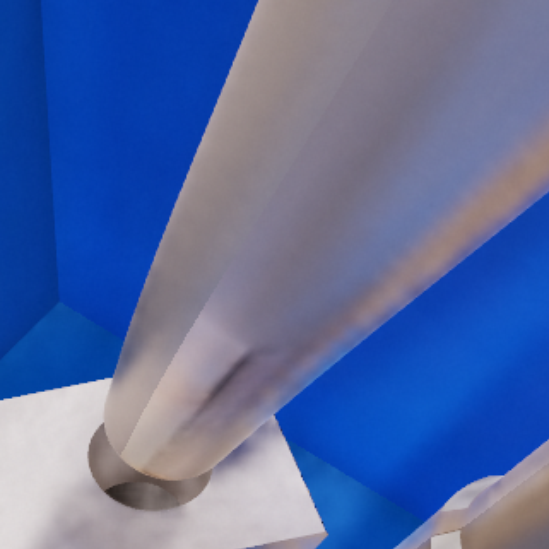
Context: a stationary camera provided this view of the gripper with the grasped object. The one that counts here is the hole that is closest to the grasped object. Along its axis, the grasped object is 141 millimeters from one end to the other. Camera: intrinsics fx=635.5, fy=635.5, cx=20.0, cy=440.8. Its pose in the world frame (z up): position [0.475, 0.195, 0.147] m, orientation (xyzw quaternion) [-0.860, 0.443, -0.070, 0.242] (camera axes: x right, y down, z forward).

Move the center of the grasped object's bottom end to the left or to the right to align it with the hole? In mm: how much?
Left, 1.2 mm
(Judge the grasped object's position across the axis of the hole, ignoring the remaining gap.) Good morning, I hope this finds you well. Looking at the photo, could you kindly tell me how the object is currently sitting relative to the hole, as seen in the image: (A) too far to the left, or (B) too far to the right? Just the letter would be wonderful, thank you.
B
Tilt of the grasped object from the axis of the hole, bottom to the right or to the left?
Left
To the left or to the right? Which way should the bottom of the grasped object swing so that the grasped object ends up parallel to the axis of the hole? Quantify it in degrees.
Right, 8.8 degrees
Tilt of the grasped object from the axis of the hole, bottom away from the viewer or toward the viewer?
Away
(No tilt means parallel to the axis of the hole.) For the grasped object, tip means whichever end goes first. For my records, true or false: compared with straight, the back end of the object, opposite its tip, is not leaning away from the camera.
True
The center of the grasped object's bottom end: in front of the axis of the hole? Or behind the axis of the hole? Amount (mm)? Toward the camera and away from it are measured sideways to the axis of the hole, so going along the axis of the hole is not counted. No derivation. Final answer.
In front, 0.3 mm
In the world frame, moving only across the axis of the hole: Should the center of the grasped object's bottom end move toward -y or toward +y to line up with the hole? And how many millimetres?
+y, 1.2 mm
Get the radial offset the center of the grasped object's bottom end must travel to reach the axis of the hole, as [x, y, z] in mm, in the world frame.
[-0.2, 1.2, 0.0]
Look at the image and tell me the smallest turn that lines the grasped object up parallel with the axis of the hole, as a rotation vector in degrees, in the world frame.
[-12, 7, 0]
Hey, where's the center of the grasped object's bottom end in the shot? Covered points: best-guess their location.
[164, 424]
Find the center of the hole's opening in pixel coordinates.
[149, 456]
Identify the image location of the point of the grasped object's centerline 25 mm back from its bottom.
[214, 356]
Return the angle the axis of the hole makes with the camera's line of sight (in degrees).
27.7 degrees
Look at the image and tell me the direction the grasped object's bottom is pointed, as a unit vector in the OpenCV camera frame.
[-0.01, 0.28, 0.96]
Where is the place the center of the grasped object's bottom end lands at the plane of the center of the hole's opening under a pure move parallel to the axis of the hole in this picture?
[156, 459]
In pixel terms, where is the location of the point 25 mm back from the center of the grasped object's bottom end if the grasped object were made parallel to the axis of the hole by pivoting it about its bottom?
[186, 315]
